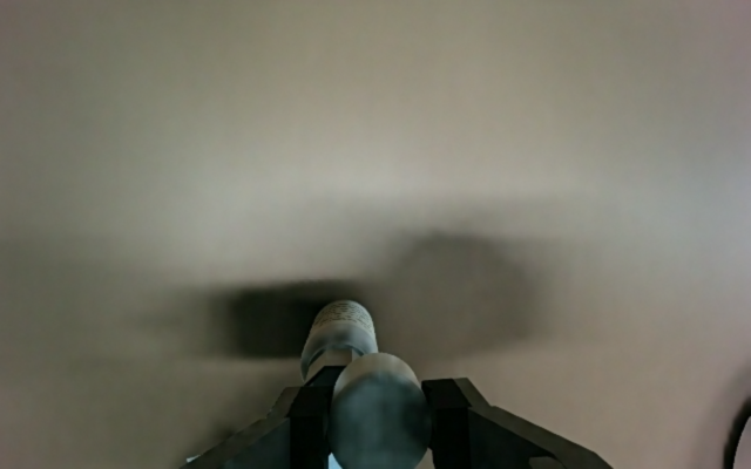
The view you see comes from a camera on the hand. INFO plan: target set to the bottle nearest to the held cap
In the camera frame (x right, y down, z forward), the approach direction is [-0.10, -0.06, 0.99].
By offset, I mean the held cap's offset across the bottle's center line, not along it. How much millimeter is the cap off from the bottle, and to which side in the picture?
13.4 mm to the right

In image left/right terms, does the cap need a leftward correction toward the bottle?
Yes

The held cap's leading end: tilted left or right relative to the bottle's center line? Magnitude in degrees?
Right, 2°

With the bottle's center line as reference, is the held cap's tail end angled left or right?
Left

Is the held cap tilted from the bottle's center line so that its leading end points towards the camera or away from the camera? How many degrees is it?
Away, 9°

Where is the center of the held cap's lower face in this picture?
(377, 397)

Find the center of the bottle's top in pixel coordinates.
(337, 397)

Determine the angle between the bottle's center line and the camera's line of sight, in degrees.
38°

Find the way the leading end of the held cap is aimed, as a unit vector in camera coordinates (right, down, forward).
[-0.06, 0.09, 0.99]

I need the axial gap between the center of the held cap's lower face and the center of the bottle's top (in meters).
0.0029 m

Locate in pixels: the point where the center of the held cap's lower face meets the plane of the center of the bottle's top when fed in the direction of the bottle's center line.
(376, 391)
